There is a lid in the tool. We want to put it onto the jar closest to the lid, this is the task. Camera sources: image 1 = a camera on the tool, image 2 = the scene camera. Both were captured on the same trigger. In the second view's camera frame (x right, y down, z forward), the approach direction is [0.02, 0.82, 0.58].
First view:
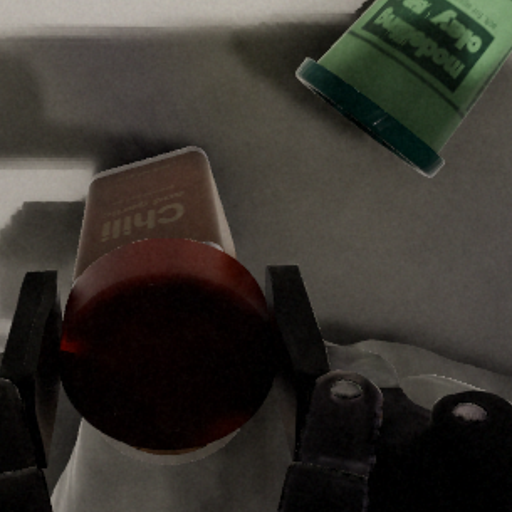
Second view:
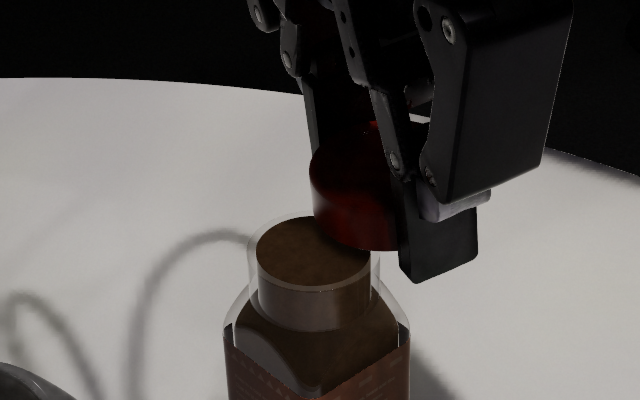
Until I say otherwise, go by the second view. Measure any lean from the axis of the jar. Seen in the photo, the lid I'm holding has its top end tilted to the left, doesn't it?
Yes

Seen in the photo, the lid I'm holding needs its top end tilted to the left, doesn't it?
No

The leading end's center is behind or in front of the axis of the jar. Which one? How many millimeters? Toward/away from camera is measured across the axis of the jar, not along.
Behind, 11.2 mm

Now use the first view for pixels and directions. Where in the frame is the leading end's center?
[165, 324]

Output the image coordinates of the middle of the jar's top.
[168, 399]

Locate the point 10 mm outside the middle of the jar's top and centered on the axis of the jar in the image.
[168, 427]

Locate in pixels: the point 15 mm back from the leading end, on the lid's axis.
[166, 370]

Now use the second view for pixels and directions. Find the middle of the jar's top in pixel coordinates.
[313, 249]

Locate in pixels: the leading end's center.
[389, 203]

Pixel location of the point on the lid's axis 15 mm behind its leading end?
[386, 160]

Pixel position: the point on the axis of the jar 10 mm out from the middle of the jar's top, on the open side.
[312, 220]

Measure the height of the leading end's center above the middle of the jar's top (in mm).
7.6 mm

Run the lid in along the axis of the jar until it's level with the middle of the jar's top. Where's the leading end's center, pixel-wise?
[389, 224]

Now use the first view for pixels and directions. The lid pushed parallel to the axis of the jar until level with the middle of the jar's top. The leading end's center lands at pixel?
[165, 306]
